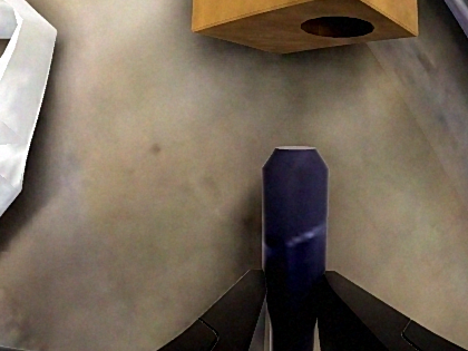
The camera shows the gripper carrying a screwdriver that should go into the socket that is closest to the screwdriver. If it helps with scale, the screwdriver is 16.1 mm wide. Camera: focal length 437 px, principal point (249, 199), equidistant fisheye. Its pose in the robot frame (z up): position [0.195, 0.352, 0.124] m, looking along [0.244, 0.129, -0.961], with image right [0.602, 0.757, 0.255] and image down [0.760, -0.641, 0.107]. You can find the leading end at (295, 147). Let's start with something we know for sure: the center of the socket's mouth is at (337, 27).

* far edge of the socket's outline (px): (335, 37)
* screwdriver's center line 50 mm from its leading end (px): (291, 338)
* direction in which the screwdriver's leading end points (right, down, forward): [-0.01, -0.98, -0.21]
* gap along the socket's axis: 27.8 mm
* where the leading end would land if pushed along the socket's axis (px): (298, 32)
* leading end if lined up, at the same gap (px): (335, 148)

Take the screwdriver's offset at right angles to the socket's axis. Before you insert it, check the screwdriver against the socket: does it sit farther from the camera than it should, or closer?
Farther

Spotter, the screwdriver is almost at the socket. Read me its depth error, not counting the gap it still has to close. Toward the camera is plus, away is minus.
-4.6 mm

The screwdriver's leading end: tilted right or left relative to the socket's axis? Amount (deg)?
left, 1°

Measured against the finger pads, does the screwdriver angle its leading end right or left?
left

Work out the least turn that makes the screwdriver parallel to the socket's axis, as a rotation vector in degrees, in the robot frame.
[-3, -4, -3]

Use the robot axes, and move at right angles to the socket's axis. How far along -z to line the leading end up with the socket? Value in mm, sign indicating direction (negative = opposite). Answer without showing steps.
-7.8

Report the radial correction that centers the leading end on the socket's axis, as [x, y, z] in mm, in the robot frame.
[4.2, 5.0, 7.8]

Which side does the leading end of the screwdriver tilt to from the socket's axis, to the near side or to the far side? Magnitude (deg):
near side, 6°

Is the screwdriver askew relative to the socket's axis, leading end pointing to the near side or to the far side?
near side

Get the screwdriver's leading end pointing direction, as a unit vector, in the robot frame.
[-0.80, 0.60, 0.09]
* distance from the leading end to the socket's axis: 10.2 mm
